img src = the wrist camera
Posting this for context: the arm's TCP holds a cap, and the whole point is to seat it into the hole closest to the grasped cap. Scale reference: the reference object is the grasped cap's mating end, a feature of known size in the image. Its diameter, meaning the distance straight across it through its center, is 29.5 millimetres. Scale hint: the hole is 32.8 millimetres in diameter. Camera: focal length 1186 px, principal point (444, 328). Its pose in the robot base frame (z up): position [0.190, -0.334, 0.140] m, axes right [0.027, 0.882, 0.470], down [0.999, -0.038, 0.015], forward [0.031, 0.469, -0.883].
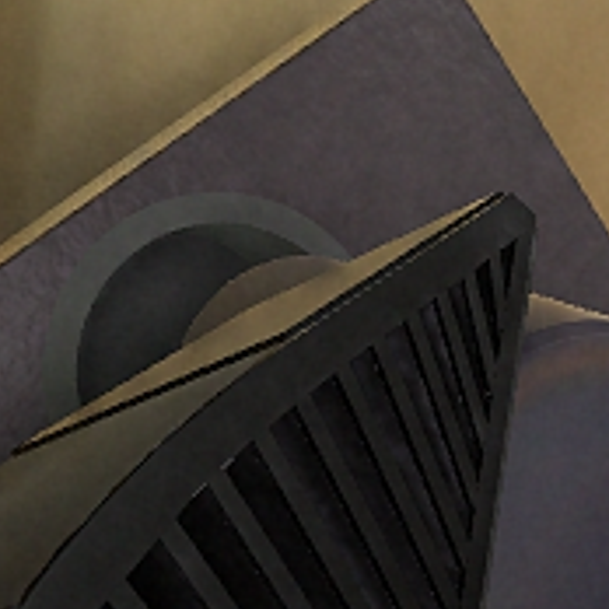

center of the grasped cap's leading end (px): (297, 385)
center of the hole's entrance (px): (228, 371)
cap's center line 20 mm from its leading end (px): (395, 447)
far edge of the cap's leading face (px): (408, 399)
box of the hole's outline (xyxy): [77, 222, 362, 519]
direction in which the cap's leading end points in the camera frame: [-0.52, -0.23, 0.82]
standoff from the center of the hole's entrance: 14.4 mm
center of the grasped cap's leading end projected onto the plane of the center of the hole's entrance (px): (250, 377)
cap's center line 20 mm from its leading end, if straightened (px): (382, 398)
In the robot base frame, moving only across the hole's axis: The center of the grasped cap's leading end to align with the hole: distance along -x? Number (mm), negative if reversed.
0.9
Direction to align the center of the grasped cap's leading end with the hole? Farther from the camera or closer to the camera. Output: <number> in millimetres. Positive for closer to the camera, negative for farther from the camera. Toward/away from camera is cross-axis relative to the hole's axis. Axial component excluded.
2.6
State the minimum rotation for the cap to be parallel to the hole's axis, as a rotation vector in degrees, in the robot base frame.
[4, -13, 0]
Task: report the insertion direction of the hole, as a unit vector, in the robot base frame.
[0.00, 0.00, -1.00]
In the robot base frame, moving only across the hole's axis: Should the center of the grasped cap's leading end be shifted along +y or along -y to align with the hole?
-y
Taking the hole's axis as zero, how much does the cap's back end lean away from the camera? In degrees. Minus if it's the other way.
7
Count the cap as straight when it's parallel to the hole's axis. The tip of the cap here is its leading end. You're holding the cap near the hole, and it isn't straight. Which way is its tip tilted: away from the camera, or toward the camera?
toward
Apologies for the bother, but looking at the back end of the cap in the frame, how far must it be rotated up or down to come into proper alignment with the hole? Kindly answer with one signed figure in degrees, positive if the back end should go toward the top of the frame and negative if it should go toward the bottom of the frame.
+12°
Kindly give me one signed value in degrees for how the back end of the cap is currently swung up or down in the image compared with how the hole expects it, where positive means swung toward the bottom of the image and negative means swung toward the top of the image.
+12°
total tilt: 13 degrees
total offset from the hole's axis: 2.7 mm
